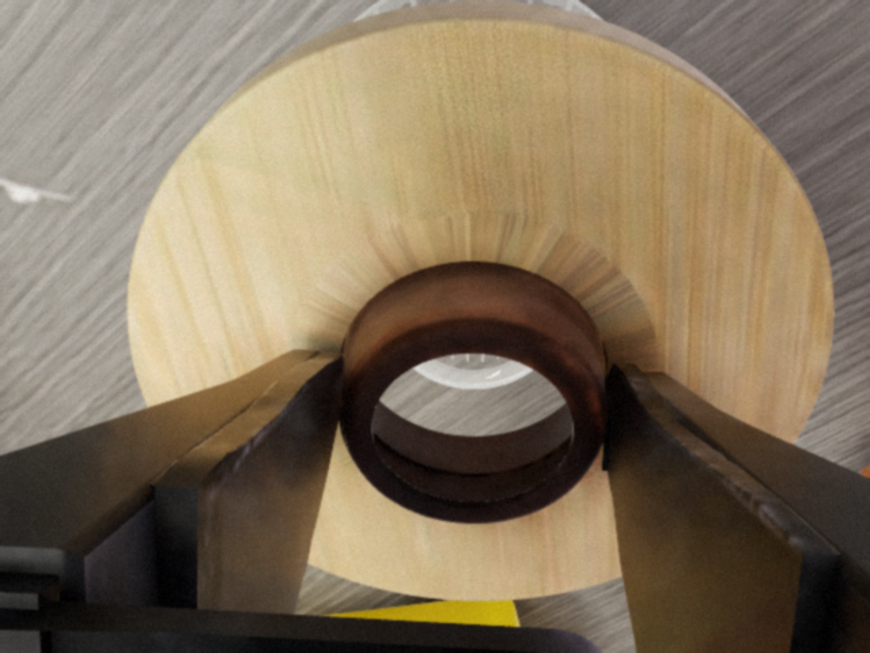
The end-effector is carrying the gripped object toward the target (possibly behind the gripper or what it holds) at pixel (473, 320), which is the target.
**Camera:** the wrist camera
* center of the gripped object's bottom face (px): (472, 340)
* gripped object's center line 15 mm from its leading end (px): (472, 388)
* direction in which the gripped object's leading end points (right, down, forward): [0.04, -0.55, 0.84]
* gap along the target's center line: 2 mm
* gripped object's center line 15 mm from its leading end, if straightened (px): (472, 388)

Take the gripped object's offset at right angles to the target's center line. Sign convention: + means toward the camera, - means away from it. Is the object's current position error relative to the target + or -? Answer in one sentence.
The error is -.

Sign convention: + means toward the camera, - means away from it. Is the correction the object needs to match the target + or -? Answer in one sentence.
The correction is +.
